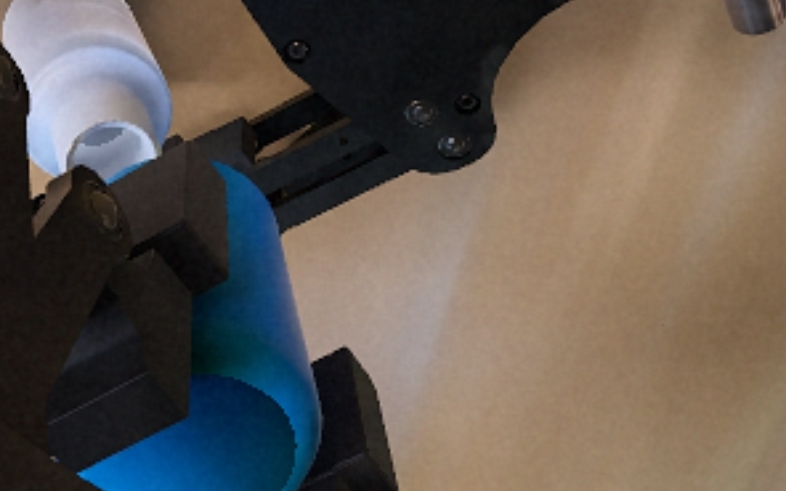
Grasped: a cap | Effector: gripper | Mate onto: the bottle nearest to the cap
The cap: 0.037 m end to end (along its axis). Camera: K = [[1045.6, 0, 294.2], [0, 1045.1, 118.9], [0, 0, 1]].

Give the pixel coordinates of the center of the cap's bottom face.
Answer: (176, 247)
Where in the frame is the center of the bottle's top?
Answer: (111, 161)
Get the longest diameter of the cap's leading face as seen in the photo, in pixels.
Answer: 206 px
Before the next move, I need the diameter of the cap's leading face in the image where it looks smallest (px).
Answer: 174 px
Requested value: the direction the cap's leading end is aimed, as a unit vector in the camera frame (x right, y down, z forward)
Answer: [-0.14, -0.42, 0.90]
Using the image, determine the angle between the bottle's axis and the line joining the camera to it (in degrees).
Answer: 28°
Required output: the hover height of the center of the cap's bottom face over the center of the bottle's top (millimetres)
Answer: 35.7 mm
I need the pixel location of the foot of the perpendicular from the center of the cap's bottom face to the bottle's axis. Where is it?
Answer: (152, 287)
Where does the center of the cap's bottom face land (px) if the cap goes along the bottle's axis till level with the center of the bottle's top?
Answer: (130, 127)
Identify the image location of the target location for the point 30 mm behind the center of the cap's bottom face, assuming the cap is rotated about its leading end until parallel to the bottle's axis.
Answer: (236, 401)
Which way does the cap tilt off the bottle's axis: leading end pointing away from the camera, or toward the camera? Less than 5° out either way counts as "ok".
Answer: ok
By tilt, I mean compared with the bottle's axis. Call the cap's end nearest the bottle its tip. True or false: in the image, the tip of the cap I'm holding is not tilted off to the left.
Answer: True
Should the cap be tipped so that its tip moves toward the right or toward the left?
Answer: Its tip should move toward the left.
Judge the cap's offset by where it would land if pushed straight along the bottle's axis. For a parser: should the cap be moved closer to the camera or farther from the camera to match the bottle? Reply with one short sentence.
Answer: It should be moved farther from the camera.
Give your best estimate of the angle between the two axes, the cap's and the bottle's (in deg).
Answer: 10°
